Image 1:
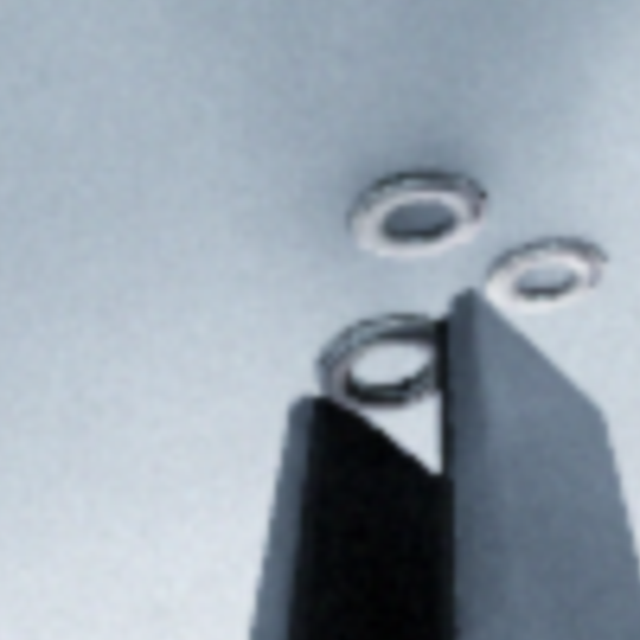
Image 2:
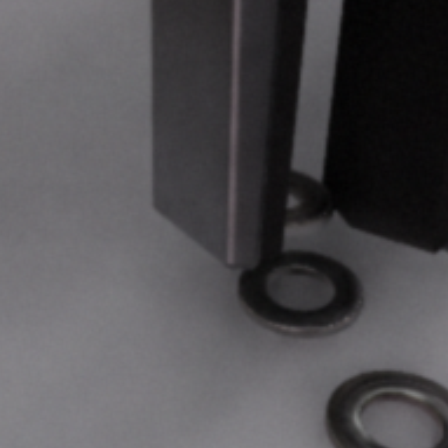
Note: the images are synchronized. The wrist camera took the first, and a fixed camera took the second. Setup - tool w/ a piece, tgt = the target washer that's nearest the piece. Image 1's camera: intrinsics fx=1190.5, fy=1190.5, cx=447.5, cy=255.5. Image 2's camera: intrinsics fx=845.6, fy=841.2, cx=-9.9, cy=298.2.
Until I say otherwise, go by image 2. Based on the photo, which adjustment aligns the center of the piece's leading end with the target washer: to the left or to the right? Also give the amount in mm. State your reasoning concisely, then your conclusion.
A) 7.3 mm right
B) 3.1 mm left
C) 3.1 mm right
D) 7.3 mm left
Leading end at (263, 202), target washer at (300, 287)
Gap along the axis ≈ 18.5 mm
Pushed straight on, it lands at (252, 292)
Its miss has a component of 46.7 px to the left
Scale that way ≈ 6.43 px/mm
Offset = 46.7 / 6.43 = 7.3 mm
So: A
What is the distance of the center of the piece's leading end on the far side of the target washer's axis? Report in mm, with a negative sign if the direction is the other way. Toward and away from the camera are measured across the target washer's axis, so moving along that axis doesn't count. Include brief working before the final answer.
Image 2: leading end at (263, 202), target washer at (300, 287)
Image 1: leading end at (388, 359), target washer at (419, 221)
Let g be the gap along the axis, d the offset away from image 2's camera, and s the offset to the right in image 2
s ≈ -7.3 mm
In image 2 it looks 11.7 mm out along the axis: 0.74 g + 0.67 d + 0.02 s = 11.7
In image 1 it looks 17.5 mm out along the axis: 0.84 g - 0.53 d - 0.06 s = 17.5
Solving: g = 18.5 mm, d = -2.8 mm
So: -2.8
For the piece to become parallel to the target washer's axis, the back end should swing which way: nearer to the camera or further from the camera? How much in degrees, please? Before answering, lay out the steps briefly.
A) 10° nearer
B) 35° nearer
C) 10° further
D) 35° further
If it were straight, the piece would be seen about 53° from end-on
It's seen about 63° from end-on
Its back end leans 63 - 53 = 10° further from the camera, so its leading end points nearer to the camera
So: A
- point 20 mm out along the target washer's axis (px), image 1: (439, 350)
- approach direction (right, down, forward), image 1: [-0.14, -0.85, 0.51]
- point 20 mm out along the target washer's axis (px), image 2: (317, 188)
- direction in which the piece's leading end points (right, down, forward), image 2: [-0.01, 0.81, 0.58]
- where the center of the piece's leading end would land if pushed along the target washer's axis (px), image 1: (373, 242)
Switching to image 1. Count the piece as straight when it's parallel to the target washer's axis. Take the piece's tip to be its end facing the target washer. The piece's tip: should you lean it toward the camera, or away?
toward
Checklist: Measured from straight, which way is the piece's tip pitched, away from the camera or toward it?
The tip is pitched 10° away from the camera.
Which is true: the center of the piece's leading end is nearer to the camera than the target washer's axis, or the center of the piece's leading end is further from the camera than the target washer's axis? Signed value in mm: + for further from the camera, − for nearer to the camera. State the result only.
3.8
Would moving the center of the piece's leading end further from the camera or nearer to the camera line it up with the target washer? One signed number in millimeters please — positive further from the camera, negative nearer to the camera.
-3.8
